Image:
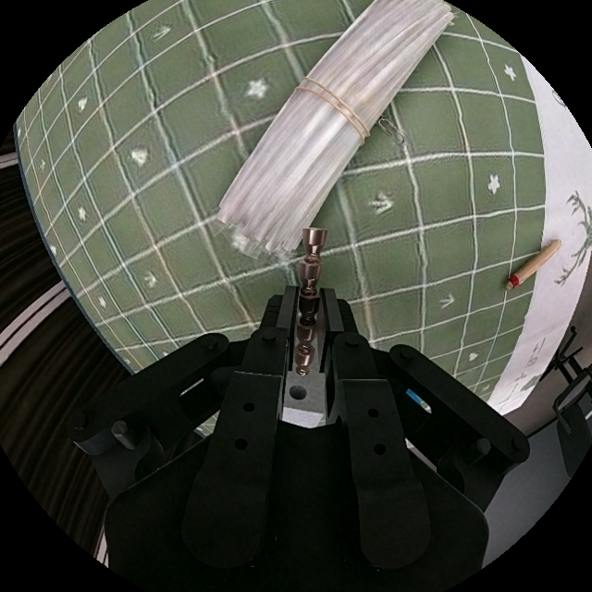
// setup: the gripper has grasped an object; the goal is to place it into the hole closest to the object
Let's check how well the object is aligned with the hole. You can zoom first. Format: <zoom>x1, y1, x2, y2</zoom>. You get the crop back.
<zoom>210, 300, 360, 450</zoom>
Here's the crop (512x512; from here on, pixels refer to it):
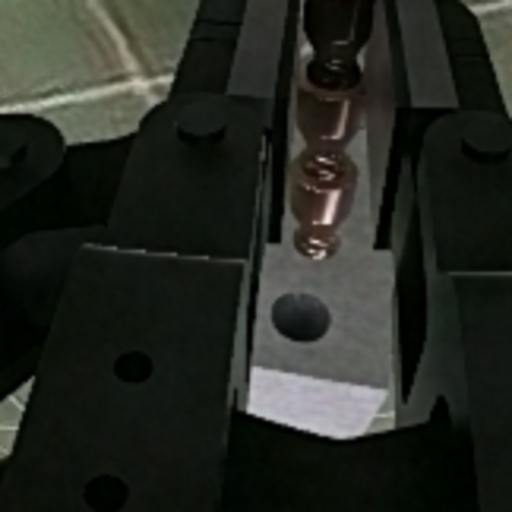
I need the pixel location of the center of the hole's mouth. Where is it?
(300, 316)
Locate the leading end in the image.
(316, 245)
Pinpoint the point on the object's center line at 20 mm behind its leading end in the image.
(325, 146)
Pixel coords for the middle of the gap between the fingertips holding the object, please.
(336, 38)
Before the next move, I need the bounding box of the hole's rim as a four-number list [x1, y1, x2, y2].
[270, 292, 330, 342]
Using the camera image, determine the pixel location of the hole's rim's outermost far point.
(308, 293)
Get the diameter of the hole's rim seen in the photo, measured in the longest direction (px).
61 px
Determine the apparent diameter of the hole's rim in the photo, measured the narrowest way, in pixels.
49 px
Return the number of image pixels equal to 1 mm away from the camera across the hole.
4.0
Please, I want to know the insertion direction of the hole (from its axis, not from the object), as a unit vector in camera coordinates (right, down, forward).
[-0.17, 0.82, 0.54]
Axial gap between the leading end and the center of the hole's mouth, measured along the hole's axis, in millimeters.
28.6 mm
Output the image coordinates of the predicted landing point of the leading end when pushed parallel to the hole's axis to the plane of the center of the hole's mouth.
(288, 330)
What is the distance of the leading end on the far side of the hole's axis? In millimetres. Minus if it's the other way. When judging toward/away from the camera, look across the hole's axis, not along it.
-4.2
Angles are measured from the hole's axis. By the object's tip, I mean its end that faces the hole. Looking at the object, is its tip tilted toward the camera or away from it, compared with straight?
toward
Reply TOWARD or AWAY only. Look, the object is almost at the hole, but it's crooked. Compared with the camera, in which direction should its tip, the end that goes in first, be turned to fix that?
AWAY
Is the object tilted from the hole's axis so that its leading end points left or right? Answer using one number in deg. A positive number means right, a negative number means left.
+10
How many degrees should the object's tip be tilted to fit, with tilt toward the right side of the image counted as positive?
-10°
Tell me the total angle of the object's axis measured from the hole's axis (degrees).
15°
